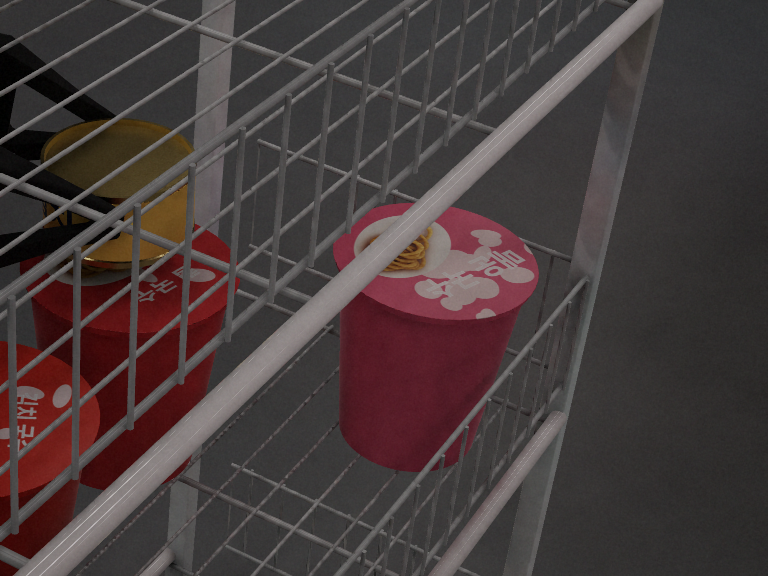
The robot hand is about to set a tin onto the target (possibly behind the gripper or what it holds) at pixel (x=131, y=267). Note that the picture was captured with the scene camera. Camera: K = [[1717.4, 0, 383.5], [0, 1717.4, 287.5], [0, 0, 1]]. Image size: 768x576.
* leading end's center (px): (119, 225)
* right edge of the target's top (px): (241, 271)
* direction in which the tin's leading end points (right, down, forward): [-0.09, 0.81, 0.57]
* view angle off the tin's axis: 57°
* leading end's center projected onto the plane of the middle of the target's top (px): (117, 265)
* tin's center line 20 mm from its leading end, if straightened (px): (120, 191)
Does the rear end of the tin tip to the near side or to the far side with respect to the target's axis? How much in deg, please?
0°
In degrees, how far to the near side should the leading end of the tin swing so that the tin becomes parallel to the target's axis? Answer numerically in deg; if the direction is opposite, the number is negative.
0
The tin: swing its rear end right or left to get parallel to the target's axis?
right
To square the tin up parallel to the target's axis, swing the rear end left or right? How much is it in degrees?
2° right
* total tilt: 2°
